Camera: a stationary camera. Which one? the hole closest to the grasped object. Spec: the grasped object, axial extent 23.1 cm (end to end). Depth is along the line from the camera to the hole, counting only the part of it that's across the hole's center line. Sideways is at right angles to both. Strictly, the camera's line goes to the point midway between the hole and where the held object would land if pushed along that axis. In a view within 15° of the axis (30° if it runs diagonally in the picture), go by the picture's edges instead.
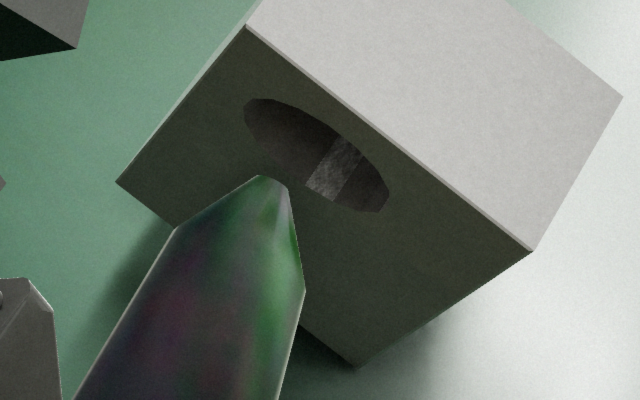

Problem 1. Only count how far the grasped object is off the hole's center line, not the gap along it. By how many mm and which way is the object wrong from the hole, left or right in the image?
4 mm left

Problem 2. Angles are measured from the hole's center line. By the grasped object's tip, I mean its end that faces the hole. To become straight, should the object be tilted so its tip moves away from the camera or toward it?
It should be tilted so its tip moves away from the camera.

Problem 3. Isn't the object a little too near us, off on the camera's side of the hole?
Yes

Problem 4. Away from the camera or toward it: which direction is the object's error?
Toward the camera.

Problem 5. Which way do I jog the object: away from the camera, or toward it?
away

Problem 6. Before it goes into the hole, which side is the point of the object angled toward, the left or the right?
It's angled toward the left.

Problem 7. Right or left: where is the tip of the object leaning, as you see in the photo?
left
